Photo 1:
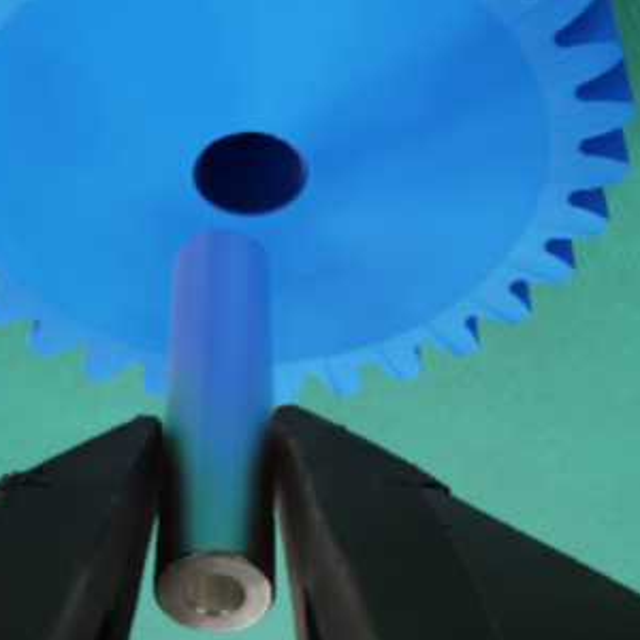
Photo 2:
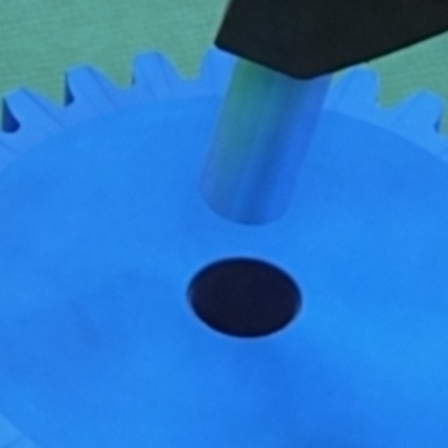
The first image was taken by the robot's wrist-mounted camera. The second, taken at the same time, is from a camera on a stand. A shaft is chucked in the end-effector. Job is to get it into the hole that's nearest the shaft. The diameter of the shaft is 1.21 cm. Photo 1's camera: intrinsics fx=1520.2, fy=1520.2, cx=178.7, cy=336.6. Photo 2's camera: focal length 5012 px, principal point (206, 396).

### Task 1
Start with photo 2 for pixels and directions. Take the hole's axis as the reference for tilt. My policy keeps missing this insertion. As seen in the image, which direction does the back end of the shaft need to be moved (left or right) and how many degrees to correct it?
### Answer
Left, 9 degrees

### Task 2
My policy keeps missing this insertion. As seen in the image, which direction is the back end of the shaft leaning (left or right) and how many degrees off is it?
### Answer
Right, 9 degrees

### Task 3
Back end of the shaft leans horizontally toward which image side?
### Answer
Right

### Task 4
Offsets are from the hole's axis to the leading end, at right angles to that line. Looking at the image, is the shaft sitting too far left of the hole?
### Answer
Yes

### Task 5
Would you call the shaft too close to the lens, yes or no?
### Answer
No
